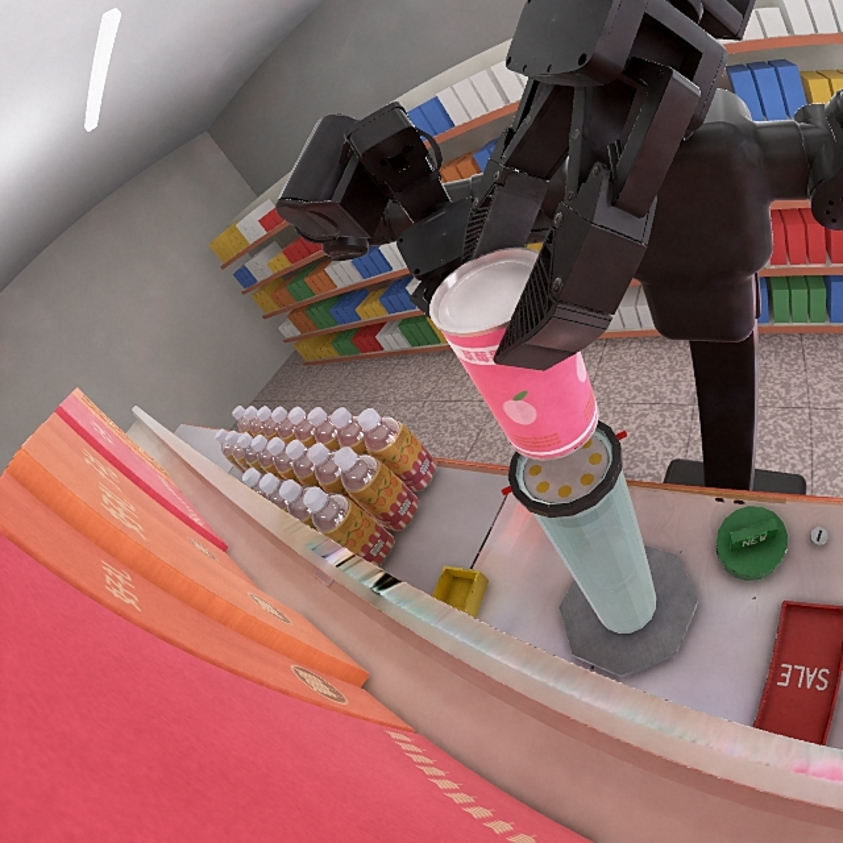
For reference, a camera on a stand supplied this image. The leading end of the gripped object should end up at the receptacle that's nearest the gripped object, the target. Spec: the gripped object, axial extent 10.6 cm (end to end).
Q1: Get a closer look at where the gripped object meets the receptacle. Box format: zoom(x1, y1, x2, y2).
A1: zoom(320, 170, 720, 570)
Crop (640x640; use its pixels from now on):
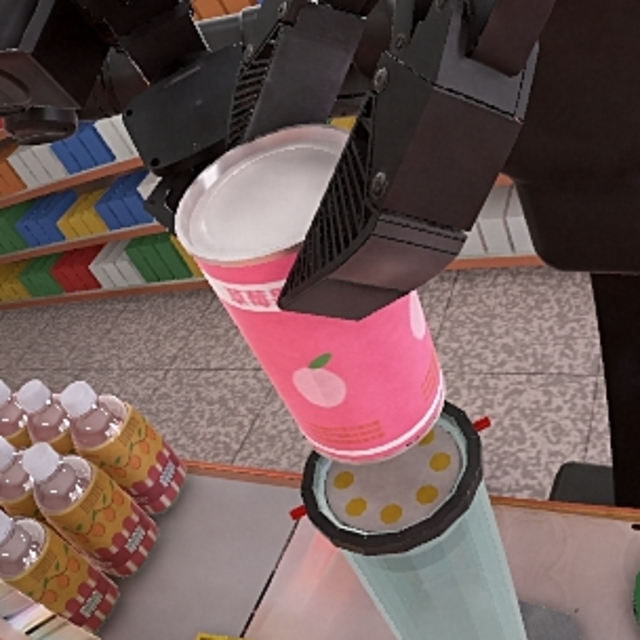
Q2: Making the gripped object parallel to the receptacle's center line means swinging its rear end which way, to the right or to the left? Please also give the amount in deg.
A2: Left, 1°
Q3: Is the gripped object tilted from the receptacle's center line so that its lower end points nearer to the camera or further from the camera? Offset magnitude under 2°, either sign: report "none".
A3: Further
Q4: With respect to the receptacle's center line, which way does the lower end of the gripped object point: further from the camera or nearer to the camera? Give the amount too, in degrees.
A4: Further, 8°
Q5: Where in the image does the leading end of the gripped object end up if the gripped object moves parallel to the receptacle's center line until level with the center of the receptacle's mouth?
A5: (391, 442)
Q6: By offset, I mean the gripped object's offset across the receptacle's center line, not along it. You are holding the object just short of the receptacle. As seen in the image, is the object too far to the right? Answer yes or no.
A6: Yes
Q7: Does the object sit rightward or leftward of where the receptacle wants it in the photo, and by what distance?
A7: Rightward, 5.1 mm
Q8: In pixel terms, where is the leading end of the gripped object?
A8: (369, 396)
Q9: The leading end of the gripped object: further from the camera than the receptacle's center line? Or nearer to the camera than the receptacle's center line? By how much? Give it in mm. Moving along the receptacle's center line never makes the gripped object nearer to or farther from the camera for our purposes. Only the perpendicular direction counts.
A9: Further, 10.2 mm
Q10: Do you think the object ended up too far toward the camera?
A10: No
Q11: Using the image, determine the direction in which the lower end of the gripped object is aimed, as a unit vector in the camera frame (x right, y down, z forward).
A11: [0.47, 0.57, 0.67]
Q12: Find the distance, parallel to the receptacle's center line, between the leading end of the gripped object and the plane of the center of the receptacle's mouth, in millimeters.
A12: 28.9 mm
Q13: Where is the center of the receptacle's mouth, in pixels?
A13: (388, 464)
